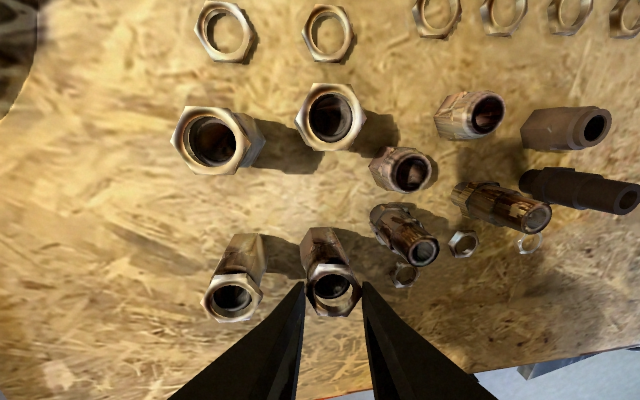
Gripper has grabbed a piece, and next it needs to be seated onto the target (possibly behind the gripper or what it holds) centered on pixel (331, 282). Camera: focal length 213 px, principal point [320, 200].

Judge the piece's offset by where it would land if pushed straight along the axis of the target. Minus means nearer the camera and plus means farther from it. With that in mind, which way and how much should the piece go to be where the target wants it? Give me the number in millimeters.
+1.6 mm
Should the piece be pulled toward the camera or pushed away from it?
pushed
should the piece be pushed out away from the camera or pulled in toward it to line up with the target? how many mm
pushed out away from the camera, 1.6 mm
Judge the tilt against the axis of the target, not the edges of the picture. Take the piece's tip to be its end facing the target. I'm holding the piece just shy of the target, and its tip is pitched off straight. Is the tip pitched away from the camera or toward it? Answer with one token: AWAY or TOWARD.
AWAY
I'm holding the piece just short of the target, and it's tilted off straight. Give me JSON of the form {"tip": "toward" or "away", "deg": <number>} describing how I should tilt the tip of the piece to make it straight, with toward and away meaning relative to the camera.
{"tip": "toward", "deg": 13}
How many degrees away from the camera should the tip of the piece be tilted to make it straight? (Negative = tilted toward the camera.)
-13°
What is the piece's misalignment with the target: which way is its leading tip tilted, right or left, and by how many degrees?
Right, 8 degrees
